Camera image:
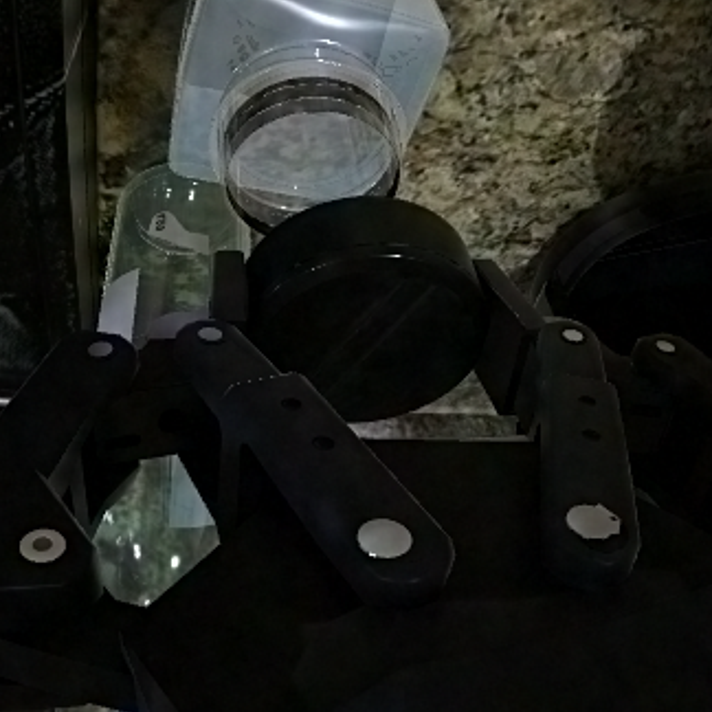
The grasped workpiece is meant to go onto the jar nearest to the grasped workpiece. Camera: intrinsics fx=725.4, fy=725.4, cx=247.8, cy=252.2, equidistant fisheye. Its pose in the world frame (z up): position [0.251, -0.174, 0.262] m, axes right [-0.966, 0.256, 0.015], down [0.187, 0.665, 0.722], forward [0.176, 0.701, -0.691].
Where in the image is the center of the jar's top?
(313, 182)

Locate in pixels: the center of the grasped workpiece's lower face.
(356, 289)

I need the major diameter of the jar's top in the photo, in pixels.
185 px

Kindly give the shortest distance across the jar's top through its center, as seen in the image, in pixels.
140 px

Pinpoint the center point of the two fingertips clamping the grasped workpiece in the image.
(352, 285)

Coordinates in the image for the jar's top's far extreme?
(323, 247)

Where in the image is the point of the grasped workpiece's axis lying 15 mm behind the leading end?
(365, 336)

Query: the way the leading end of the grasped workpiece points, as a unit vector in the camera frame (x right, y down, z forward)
[-0.01, -0.65, 0.76]

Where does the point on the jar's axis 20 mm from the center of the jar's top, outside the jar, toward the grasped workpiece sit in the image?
(319, 237)

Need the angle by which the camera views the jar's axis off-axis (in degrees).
41 degrees

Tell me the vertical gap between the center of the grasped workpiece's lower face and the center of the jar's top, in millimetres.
34.0 mm

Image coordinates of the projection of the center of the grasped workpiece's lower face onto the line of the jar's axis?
(324, 280)

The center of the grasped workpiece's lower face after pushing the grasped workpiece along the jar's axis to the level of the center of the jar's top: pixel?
(341, 192)

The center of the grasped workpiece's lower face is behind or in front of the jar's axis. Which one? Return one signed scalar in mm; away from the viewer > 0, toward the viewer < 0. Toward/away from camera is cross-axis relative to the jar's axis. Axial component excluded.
4.6

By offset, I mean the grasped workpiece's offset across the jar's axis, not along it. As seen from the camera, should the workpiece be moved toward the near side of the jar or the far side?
near

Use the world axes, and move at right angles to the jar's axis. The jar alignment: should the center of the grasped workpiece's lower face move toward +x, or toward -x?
+x

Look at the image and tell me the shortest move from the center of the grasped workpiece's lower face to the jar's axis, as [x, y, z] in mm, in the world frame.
[6.7, -5.1, 0.0]

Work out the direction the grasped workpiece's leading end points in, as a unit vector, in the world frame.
[0.02, 0.10, -1.00]

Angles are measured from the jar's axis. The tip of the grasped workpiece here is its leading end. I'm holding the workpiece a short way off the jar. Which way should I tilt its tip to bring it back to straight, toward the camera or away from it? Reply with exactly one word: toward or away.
toward

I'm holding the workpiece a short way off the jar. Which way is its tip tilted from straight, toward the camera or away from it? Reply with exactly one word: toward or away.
away
